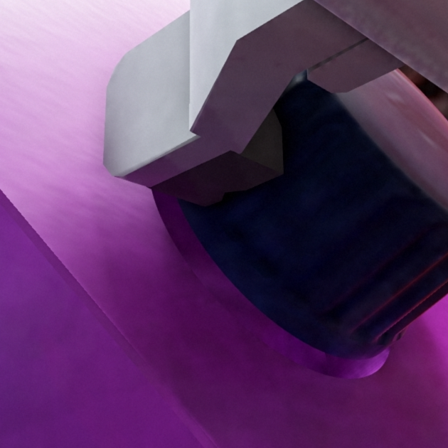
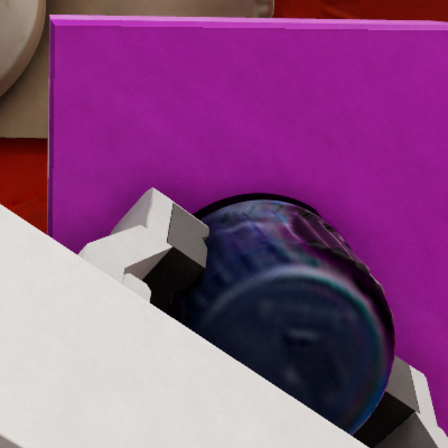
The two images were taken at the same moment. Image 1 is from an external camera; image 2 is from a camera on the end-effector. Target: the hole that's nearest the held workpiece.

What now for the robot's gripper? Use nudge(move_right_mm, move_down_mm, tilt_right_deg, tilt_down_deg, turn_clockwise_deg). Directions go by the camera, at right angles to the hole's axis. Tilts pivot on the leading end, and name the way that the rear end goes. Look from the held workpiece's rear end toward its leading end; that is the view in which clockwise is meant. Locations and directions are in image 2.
nudge(-0.3, 0.4, 0, -1, 0)
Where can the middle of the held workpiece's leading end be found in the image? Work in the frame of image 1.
(287, 229)
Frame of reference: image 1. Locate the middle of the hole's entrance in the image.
(278, 240)
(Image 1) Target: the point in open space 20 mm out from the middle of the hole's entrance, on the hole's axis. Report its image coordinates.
(365, 159)
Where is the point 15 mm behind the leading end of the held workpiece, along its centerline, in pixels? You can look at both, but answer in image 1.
(353, 169)
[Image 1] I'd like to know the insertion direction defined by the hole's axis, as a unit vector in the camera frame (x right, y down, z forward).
[-0.65, 0.63, 0.42]
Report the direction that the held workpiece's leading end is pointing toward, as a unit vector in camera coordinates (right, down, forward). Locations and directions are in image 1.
[-0.66, 0.62, 0.41]
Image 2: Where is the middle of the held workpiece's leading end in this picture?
(257, 307)
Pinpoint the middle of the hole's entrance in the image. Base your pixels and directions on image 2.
(253, 305)
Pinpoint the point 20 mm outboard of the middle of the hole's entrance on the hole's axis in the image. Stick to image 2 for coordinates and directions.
(275, 339)
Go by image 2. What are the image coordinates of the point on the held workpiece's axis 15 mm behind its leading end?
(274, 333)
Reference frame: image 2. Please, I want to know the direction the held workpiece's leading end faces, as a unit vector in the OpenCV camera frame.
[-0.21, -0.07, 0.97]
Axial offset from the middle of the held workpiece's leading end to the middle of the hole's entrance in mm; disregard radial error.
2.4 mm
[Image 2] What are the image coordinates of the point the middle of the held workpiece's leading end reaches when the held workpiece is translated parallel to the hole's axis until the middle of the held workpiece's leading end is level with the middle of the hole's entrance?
(255, 303)
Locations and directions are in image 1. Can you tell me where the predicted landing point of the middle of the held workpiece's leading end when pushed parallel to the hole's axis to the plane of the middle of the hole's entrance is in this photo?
(277, 238)
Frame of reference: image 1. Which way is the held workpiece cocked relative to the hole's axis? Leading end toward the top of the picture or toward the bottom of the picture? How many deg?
up, 1 degree
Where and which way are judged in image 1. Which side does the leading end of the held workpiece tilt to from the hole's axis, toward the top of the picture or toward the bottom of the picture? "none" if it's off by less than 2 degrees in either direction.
none
